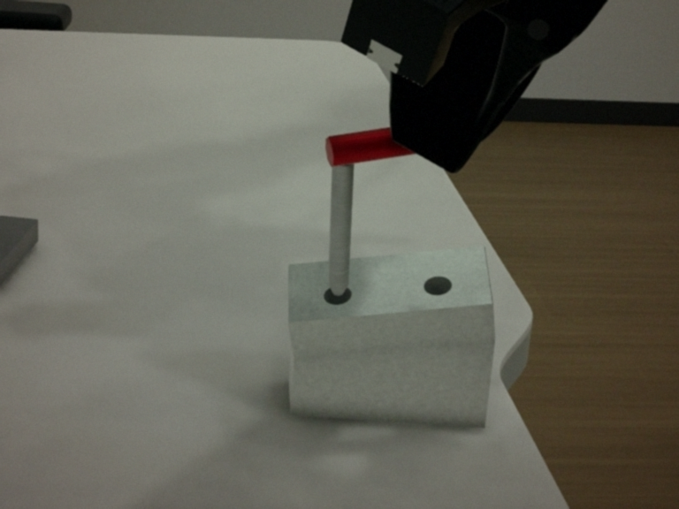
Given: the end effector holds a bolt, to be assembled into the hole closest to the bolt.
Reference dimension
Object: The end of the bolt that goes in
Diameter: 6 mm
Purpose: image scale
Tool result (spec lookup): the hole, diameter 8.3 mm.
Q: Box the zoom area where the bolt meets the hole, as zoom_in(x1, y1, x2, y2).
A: zoom_in(240, 220, 380, 360)
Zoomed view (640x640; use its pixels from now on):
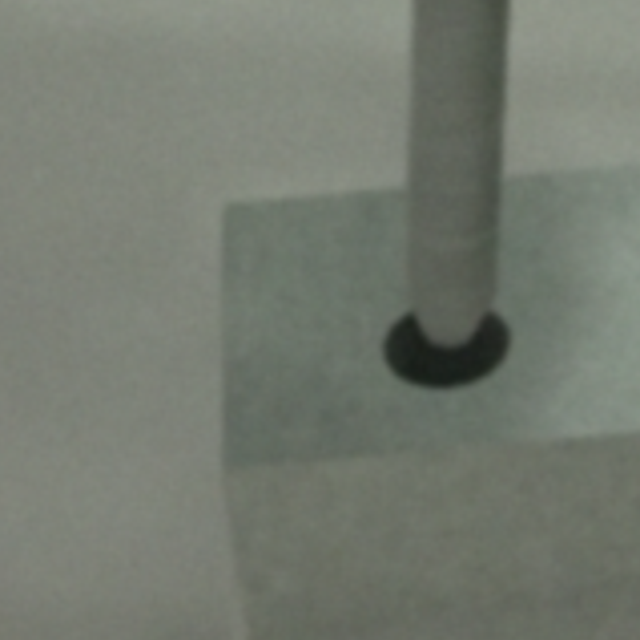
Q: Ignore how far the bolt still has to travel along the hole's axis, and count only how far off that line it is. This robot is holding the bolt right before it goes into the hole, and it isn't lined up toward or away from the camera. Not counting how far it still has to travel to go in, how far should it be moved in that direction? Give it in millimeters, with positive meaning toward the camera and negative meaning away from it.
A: -5 mm
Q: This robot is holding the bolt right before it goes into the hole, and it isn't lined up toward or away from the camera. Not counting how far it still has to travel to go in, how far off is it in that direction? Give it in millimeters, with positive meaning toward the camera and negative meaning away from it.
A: +5 mm
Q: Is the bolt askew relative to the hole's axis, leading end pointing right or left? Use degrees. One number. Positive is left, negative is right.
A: 8
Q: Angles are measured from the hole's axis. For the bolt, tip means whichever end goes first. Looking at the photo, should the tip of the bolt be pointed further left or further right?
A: It should be pointed further right.
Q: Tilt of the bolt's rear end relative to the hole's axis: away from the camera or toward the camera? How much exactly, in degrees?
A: 1° toward
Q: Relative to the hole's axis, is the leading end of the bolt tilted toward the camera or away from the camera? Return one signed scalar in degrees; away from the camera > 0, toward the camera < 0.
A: 1
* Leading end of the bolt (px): (448, 334)
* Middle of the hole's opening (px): (446, 344)
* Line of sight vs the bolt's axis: 47°
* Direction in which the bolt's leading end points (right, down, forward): [-0.03, 0.75, 0.66]
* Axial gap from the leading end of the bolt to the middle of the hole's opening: 6 mm
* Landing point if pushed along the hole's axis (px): (457, 398)
